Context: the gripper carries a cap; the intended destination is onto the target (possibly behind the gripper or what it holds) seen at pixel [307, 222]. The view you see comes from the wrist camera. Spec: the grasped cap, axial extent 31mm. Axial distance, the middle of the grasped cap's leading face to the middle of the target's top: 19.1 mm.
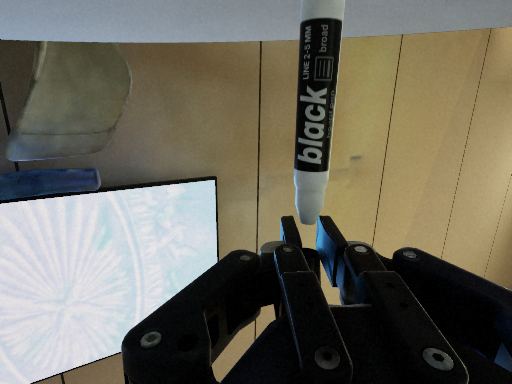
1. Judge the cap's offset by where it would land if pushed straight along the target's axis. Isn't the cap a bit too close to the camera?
No
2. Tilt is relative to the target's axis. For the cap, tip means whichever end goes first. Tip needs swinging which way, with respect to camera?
Toward the camera.
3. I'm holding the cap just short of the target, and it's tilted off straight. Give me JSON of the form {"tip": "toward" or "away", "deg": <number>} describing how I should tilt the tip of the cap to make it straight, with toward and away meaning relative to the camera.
{"tip": "toward", "deg": 5}
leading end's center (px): (305, 252)
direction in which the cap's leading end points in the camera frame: [0.02, -0.98, -0.19]
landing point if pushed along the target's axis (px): (308, 220)
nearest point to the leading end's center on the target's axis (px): (305, 254)
